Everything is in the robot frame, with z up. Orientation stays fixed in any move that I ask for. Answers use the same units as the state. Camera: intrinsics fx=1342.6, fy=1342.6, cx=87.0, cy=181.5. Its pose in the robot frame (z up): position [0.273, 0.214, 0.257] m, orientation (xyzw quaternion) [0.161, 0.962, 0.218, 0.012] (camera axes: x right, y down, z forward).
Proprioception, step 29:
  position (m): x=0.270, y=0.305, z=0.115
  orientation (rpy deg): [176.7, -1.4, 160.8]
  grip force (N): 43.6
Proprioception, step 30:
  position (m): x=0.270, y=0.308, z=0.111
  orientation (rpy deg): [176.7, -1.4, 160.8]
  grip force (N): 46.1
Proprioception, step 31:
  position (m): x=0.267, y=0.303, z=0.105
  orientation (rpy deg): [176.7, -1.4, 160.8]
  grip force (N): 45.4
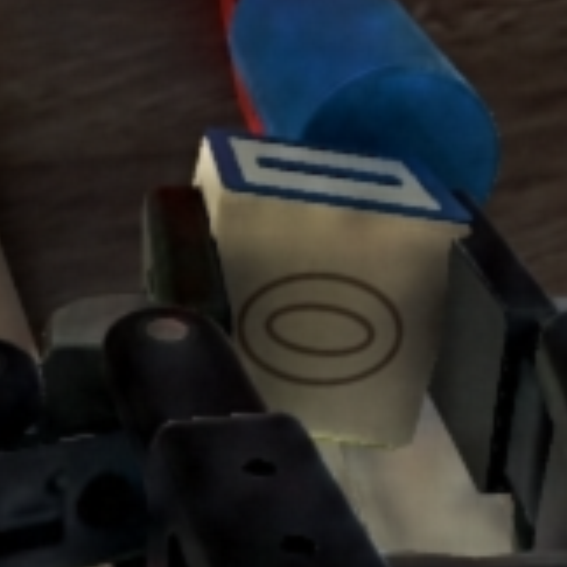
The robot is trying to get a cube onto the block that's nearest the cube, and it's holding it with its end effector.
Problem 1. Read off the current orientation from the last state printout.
[176.7, -1.4, 160.8]
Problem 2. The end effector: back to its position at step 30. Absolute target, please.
x=0.270, y=0.308, z=0.111
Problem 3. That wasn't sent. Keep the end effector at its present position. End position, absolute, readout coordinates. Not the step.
x=0.267, y=0.303, z=0.105
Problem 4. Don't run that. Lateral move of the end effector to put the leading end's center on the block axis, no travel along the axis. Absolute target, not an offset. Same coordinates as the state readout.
x=0.249, y=0.299, z=0.105
